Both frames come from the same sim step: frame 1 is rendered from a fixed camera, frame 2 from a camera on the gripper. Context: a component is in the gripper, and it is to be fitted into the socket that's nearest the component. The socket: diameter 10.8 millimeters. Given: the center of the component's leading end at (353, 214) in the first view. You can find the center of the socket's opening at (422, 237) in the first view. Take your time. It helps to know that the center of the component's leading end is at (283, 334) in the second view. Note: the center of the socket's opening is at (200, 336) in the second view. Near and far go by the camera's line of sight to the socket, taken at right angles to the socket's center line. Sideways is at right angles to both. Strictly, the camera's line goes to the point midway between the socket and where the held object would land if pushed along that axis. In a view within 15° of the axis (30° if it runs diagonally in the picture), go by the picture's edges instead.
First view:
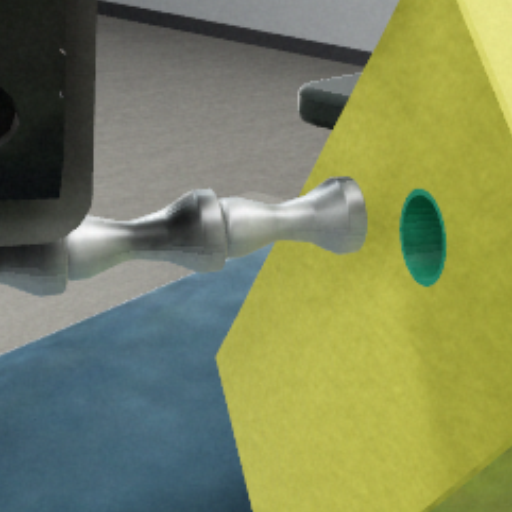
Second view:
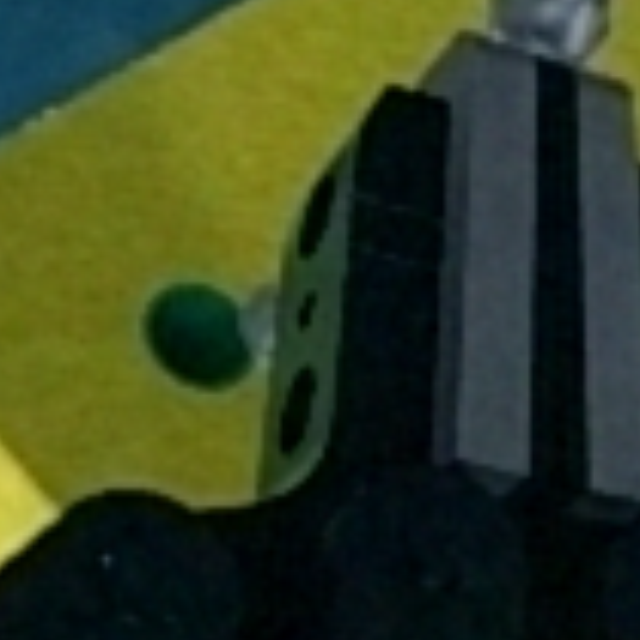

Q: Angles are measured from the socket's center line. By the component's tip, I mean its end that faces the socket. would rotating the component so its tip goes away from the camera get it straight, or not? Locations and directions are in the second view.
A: yes
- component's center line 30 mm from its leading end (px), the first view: (101, 241)
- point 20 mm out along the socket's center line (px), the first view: (268, 252)
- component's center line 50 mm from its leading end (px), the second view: (528, 24)
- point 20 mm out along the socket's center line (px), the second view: (275, 236)
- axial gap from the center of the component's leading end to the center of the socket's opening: 0.0067 m
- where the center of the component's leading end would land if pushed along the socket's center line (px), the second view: (258, 364)
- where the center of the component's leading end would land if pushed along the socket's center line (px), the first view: (400, 210)

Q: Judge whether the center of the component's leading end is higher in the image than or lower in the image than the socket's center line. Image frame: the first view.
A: higher

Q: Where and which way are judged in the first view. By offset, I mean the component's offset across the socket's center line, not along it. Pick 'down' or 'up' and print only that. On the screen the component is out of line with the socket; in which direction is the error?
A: up
